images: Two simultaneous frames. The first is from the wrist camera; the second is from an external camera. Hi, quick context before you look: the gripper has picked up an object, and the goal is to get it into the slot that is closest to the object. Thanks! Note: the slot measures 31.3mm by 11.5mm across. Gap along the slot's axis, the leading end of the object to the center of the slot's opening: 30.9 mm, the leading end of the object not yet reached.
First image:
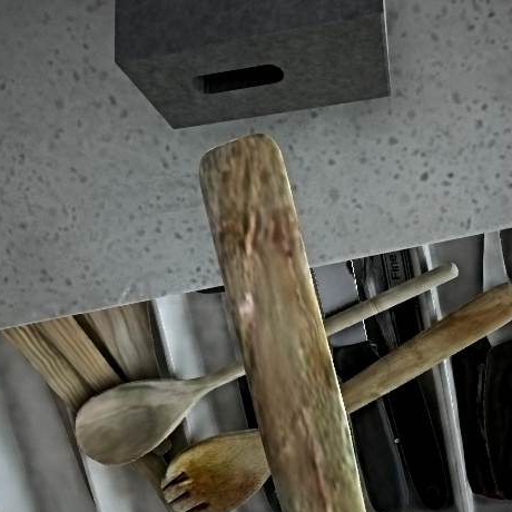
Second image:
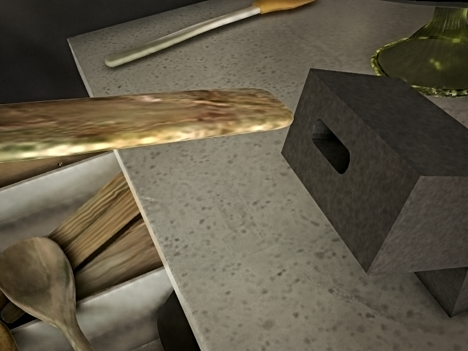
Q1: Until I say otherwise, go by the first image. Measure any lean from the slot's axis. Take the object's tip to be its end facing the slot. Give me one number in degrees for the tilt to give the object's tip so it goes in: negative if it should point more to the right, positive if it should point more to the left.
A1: -12°
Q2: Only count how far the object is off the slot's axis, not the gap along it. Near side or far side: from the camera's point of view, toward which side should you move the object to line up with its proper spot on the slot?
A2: Far side
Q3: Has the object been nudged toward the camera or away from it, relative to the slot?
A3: Toward it
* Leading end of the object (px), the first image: [233, 140]
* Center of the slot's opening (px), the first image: [237, 79]
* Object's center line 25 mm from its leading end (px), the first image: [253, 220]
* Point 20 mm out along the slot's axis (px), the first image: [238, 136]
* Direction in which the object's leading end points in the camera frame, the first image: [-0.24, -0.96, 0.14]
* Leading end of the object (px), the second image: [281, 105]
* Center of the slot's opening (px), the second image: [329, 145]
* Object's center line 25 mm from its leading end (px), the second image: [222, 111]
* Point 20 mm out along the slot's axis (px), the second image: [288, 144]
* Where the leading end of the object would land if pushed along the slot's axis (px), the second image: [350, 110]
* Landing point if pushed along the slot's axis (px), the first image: [231, 44]
